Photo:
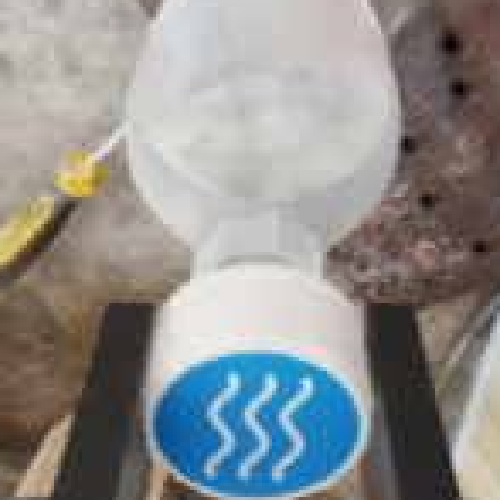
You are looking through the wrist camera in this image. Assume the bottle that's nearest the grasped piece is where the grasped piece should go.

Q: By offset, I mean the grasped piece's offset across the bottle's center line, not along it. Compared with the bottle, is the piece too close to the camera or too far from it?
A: Too close
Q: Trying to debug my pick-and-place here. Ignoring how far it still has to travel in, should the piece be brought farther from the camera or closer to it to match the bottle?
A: Farther
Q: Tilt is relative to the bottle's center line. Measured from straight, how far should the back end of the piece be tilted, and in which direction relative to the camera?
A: 6°, away from the camera
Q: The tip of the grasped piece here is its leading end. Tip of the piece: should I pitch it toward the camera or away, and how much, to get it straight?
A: Toward, 6°
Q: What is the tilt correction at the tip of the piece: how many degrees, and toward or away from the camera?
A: 6° toward the camera
